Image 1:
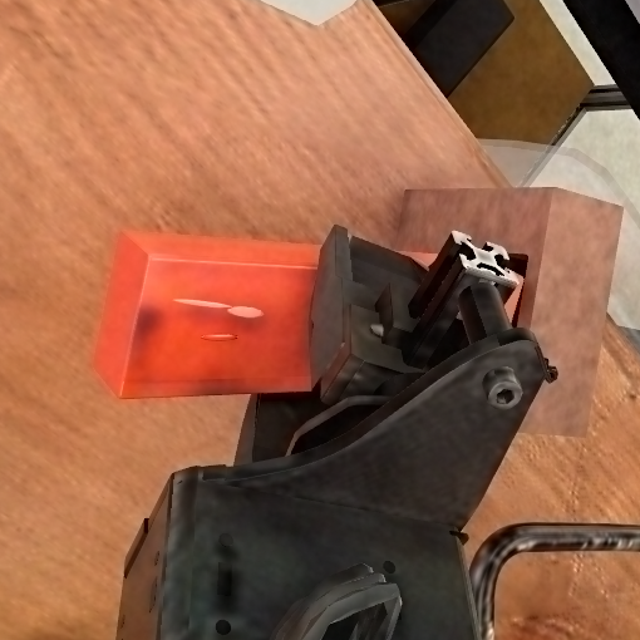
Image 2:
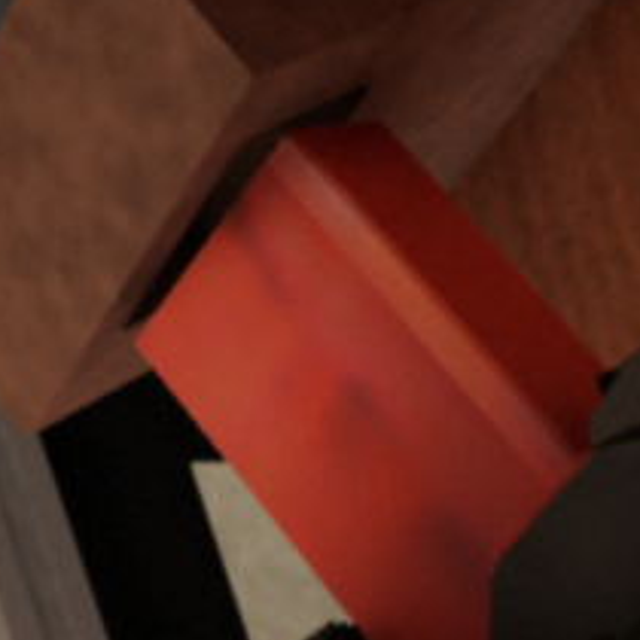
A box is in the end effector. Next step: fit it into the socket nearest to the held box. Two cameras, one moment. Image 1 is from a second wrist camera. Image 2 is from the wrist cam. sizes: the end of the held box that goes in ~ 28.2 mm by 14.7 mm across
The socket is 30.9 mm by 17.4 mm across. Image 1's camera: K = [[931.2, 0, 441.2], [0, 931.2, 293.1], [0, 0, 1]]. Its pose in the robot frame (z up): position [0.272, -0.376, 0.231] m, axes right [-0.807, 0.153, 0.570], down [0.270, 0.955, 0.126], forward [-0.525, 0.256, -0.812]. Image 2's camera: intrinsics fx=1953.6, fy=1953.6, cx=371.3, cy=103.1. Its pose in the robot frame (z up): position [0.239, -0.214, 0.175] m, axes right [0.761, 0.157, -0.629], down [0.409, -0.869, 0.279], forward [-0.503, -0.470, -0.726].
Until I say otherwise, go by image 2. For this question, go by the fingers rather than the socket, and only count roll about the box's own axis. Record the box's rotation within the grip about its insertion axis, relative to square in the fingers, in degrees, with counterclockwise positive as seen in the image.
+20°

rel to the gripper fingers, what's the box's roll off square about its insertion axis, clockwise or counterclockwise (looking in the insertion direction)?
counterclockwise

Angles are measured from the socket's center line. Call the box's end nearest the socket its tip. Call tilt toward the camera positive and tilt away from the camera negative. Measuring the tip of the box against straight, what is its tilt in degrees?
-8°

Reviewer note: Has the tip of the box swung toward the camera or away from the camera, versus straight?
The tip has swung 8° away from the camera.

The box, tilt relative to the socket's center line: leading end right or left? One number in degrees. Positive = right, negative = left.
1

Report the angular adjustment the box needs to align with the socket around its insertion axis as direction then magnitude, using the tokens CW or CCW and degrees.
CCW 16

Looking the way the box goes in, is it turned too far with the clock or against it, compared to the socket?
With it

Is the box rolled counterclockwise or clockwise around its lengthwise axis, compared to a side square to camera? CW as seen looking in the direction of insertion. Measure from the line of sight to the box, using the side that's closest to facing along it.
Counterclockwise

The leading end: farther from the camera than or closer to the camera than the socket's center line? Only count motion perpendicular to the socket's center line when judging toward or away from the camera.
Closer
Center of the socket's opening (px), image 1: [495, 314]
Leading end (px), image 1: [491, 320]
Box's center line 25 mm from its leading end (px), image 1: [412, 317]
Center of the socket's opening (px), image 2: [244, 208]
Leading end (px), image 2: [253, 226]
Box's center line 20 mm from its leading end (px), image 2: [383, 392]
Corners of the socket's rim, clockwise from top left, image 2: [243, 139], [375, 79], [245, 266], [119, 332]
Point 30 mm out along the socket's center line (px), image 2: [449, 458]
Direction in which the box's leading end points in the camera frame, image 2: [-0.60, -0.70, 0.39]
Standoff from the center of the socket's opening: 2.6 mm
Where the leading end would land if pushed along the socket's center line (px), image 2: [236, 205]
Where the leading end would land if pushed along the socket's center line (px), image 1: [499, 321]

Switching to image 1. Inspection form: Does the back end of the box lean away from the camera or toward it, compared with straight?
The back end leans 6° toward the camera.

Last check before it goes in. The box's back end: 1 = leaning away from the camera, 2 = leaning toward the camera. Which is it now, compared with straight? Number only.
2

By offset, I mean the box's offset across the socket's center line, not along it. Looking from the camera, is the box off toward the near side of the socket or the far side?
Near side

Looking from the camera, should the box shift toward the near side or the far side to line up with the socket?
Far side
